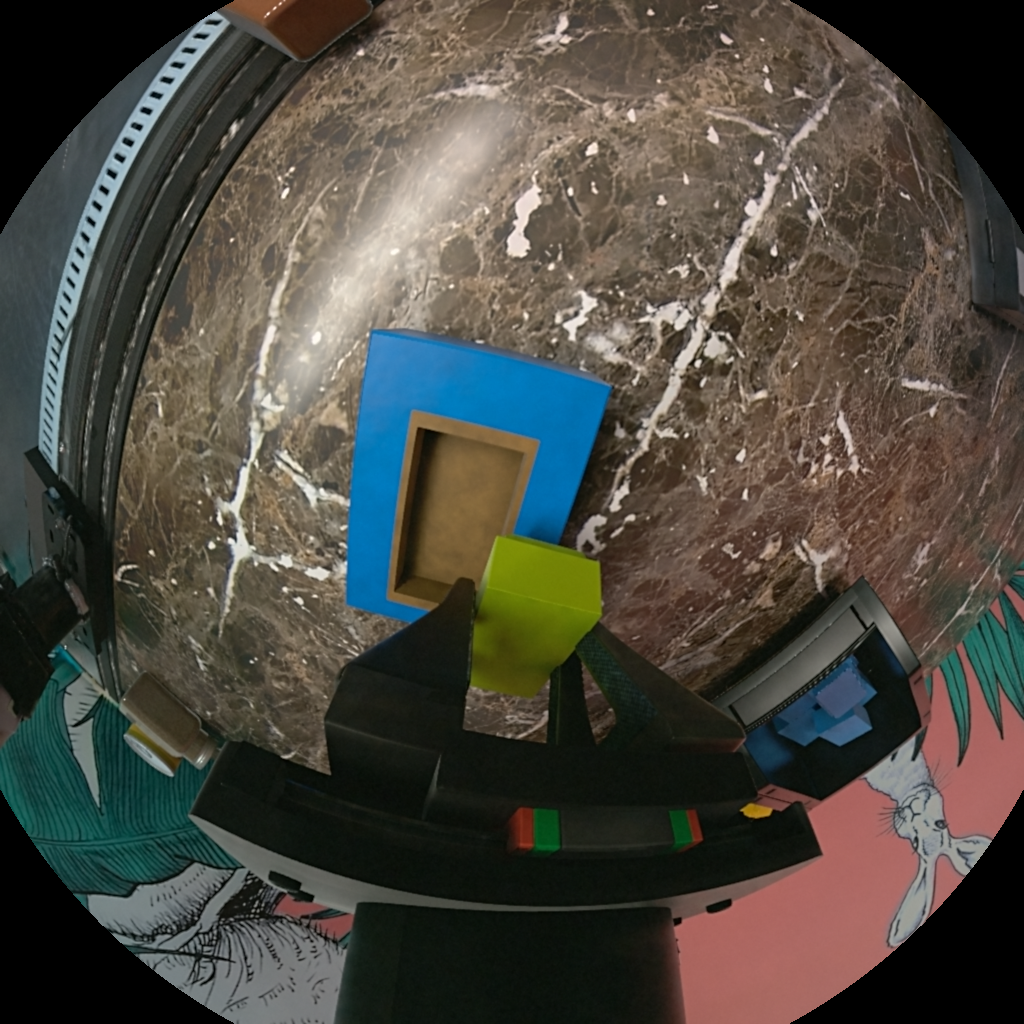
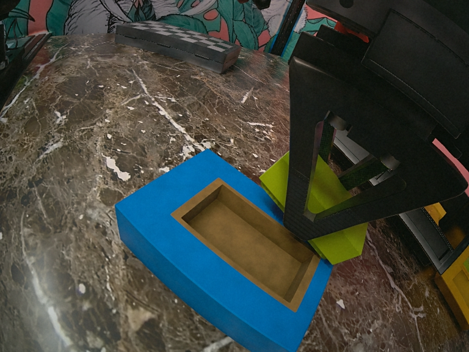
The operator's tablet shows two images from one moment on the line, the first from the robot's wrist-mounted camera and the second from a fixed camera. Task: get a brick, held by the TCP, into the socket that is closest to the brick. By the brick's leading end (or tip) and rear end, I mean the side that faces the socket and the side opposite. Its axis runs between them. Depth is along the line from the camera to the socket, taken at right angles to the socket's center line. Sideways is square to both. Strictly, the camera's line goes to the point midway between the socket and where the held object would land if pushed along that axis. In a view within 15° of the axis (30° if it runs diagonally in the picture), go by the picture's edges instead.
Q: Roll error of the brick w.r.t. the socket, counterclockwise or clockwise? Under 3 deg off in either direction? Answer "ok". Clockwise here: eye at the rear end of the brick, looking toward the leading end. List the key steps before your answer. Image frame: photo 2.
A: Across its leading end, its midline runs from (269, 173) to (330, 246)
Matched to the socket, that would run from (269, 173) to (331, 245)
So it's rolled about 2° clockwise
Answer: ok
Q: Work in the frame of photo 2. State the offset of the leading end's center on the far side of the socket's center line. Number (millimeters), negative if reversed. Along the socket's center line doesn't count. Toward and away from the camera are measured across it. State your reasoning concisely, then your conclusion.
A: Photo 2: leading end at (302, 211), socket at (252, 238)
Photo 1: leading end at (521, 596), socket at (452, 530)
Let g be the gap along the axis, d the offset away from photo 2's camera, and s the offset to the right in photo 2
s ≈ 11.4 mm
In photo 2 it looks 29.3 mm out along the axis: 0.61 g + 0.79 d - 0.06 s = 29.3
In photo 1 it looks 30.4 mm across the axis (right is positive): 1.0 d + 0.04 s = 30.4
Solving: g = 10.4 mm, d = 29.9 mm
Answer: 29.9
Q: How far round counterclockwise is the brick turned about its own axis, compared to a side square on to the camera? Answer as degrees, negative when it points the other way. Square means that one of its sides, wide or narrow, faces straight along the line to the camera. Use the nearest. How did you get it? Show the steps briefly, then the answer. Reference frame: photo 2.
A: Across its leading end, its midline runs from (269, 173) to (330, 246)
Square to the camera, that would run from (277, 168) to (325, 255)
So it's rolled about 18° counterclockwise
Answer: 18
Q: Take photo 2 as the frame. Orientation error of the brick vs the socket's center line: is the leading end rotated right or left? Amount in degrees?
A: 16 deg left
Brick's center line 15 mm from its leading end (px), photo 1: (517, 633)
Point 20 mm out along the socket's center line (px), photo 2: (269, 217)
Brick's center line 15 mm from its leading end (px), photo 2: (321, 200)
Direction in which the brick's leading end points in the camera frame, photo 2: [-0.50, 0.50, 0.71]
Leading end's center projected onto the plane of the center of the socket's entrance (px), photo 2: (293, 221)
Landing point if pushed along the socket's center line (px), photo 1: (522, 579)
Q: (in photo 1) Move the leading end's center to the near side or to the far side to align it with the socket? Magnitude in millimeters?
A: 15.8 mm to the near side
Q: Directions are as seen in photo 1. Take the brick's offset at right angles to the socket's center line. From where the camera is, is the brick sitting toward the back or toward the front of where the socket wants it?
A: back
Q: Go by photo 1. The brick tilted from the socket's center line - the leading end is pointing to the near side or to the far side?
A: Near side
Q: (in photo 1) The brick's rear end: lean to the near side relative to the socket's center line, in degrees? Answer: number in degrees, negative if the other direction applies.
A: -16
